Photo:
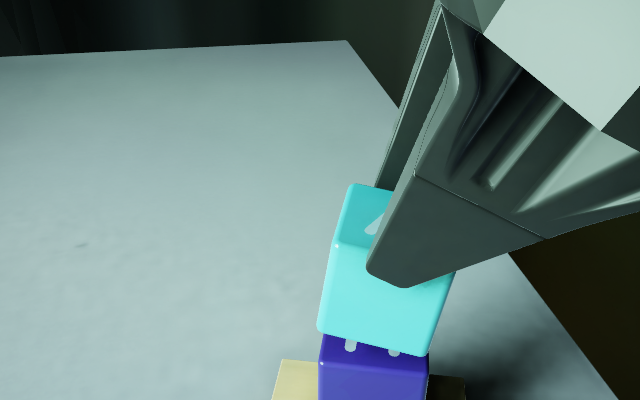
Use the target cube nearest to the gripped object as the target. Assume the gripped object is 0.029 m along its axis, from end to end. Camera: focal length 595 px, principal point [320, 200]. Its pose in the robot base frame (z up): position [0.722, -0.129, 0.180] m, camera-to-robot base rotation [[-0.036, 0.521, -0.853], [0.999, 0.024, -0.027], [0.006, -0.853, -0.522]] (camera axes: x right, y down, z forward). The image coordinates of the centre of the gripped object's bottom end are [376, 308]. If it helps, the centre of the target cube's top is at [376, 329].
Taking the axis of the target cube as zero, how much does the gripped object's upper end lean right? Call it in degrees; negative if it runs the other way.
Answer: 8

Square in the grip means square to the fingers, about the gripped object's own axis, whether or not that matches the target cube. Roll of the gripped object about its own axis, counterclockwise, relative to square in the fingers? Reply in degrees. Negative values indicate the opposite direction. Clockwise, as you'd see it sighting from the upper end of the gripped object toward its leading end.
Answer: -3

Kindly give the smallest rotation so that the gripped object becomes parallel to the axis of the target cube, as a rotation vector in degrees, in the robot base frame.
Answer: [8, -2, 0]

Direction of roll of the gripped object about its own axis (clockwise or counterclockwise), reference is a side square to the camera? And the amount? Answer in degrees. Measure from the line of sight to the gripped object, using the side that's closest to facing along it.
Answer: counterclockwise, 4 deg

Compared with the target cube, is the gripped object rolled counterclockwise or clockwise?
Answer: clockwise

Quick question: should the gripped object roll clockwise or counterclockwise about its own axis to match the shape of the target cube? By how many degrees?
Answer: counterclockwise, 3 deg

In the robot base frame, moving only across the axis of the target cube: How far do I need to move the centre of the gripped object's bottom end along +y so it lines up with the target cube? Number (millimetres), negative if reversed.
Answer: 0

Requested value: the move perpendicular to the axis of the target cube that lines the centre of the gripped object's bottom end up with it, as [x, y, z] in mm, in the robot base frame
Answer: [0.4, 0.4, 0.0]

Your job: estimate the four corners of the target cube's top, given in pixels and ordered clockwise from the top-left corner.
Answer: [330, 290], [428, 300], [430, 376], [316, 363]

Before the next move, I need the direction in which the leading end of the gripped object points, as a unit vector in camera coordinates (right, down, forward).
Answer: [-0.14, 0.82, 0.55]

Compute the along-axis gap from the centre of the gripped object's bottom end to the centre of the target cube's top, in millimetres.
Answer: 7 mm

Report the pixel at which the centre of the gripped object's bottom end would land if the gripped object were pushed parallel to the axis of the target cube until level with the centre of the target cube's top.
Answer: [374, 328]

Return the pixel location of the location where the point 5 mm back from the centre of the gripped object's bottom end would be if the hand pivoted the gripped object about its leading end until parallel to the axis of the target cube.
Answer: [377, 294]
